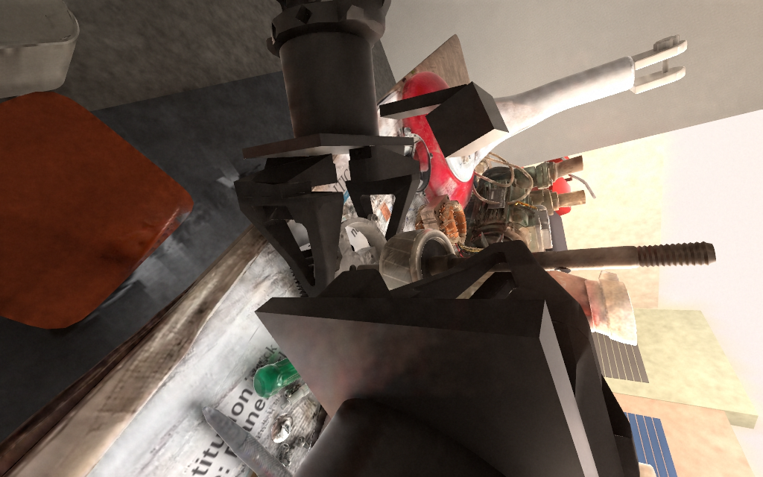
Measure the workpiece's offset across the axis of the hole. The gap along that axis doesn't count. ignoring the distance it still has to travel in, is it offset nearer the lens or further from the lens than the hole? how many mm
nearer the lens, 3.7 mm

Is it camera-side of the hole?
Yes.

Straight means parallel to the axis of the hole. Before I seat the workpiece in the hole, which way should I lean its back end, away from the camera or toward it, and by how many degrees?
Away from the camera, by 9 degrees.
